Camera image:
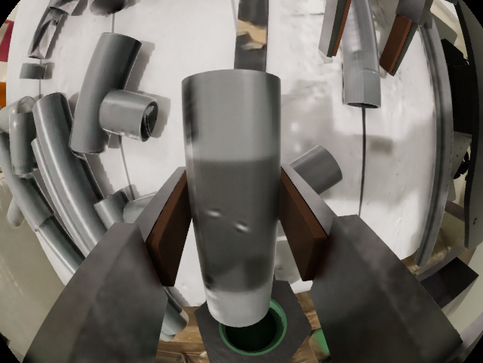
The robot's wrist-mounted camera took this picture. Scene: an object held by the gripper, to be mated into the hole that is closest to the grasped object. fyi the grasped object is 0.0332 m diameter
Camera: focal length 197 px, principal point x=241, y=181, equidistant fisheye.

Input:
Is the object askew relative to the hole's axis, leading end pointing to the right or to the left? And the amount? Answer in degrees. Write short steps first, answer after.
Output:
Leading end at x=238, y=302
50 mm back along its center line: x=235, y=225
If it were straight, that would be at x=235, y=269
The difference has a component of 1.8 px to the left
At about 2.82 px/mm, that's 1.8 / 2.82 = 0.6 mm
Its rear end leans asin(0.6 / 50) = 1° that way, so its leading end points to the right
So: right, 1 deg

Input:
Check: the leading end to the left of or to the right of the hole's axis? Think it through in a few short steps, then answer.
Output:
Leading end at x=238, y=302, hole at x=253, y=324
Gap along the axis ≈ 10.5 mm
Pushed straight in, it lands at x=239, y=306
Its miss has a component of 13.8 px to the left
Scale that way ≈ 1.75 px/mm
Offset = 13.8 / 1.75 = 7.9 mm
So: left

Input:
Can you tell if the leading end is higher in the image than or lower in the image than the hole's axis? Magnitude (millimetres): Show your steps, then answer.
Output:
Leading end at x=238, y=302, hole at x=253, y=324
Gap along the axis ≈ 10.5 mm
Pushed straight in, it lands at x=239, y=306
Its miss has a component of 18.3 px toward the top of the picture
Scale that way ≈ 1.6 px/mm
Offset = 18.3 / 1.6 = 11.4 mm
So: higher, 11.4 mm

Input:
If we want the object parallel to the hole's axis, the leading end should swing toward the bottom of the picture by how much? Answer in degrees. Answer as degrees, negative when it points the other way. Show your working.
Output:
Leading end at x=238, y=302
50 mm back along its center line: x=235, y=225
If it were straight, that would be at x=235, y=269
The difference has a component of 50.7 px toward the top of the picture
At about 2.44 px/mm, that's 50.7 / 2.44 = 20.8 mm
Its rear end leans asin(20.8 / 50) = 25° that way, so its leading end points toward the bottom of the picture
So: -25
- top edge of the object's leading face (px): x=239, y=281
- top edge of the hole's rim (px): x=252, y=295
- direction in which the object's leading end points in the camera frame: [0.02, 0.95, 0.31]
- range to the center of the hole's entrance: 12.1 cm
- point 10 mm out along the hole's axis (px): x=253, y=322
